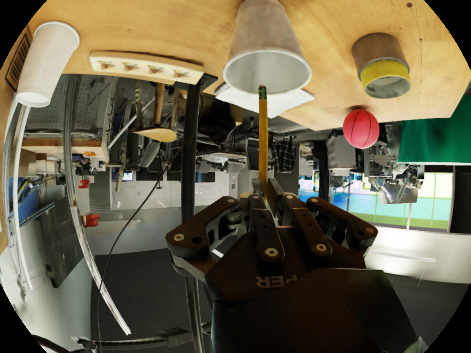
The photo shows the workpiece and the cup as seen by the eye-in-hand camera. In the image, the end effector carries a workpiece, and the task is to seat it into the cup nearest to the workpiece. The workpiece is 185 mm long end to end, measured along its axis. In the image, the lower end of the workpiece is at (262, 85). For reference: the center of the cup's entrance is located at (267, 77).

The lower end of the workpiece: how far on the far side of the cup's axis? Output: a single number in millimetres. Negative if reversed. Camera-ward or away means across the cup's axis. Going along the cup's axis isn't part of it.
17
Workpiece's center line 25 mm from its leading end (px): (262, 106)
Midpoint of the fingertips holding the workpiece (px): (263, 186)
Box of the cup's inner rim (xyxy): [225, 52, 309, 94]
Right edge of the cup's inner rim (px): (308, 78)
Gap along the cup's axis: 0 mm
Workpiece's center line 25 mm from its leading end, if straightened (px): (263, 106)
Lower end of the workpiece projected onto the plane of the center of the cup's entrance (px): (262, 85)
